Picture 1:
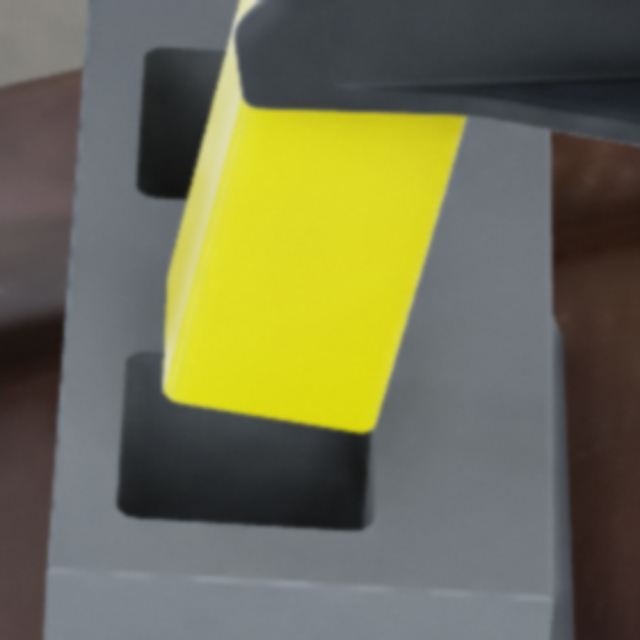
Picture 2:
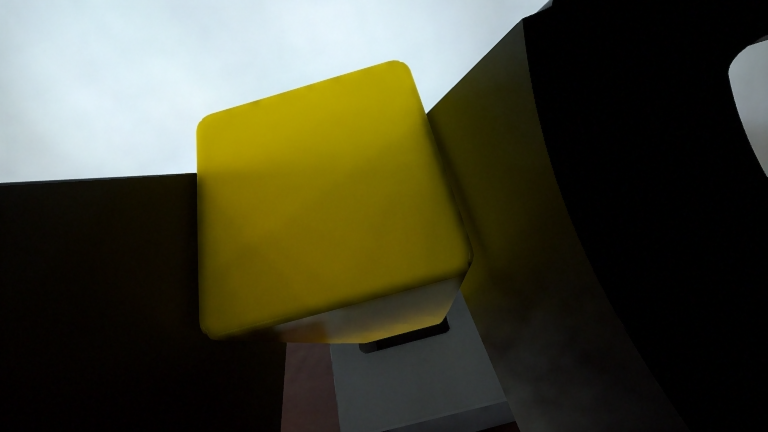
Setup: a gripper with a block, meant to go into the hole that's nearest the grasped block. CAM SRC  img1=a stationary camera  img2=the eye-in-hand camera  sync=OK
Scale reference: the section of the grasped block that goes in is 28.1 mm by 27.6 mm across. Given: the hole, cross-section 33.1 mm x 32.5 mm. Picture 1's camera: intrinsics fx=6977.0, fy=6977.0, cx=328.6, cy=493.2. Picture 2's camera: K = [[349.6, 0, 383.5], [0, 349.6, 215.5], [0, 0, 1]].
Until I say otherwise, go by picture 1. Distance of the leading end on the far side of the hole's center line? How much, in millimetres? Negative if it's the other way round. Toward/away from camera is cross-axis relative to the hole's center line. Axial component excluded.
0.8
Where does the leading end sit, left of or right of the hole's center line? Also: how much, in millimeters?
right, 2.0 mm
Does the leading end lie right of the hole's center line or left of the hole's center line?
right
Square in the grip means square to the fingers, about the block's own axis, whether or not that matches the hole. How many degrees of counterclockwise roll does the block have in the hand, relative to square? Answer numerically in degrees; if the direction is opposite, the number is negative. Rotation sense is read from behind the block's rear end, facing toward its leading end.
1
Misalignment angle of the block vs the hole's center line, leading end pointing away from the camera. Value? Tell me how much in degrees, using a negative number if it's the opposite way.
-3
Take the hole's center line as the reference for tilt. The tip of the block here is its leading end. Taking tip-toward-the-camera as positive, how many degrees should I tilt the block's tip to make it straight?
-3 degrees
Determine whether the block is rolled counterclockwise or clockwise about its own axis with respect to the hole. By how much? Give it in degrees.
0°
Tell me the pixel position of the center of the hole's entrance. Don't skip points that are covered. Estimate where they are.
[247, 440]
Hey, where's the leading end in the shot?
[269, 353]
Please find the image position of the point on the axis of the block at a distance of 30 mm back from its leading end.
[317, 170]
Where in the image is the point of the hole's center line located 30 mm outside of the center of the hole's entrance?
[260, 264]
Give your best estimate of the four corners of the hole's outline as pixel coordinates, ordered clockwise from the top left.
[125, 350], [377, 364], [373, 532], [115, 517]
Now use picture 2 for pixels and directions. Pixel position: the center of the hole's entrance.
[395, 296]
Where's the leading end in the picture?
[391, 290]
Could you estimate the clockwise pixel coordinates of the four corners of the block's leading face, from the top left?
[342, 260], [420, 239], [445, 322], [359, 344]
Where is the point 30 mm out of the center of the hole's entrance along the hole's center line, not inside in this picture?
[377, 268]
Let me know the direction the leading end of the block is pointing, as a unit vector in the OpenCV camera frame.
[0.12, 0.35, 0.93]
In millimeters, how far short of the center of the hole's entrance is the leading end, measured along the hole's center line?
14.4 mm
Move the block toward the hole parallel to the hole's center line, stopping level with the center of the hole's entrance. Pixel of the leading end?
[398, 301]
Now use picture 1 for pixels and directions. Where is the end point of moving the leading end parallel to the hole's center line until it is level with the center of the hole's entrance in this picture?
[263, 436]
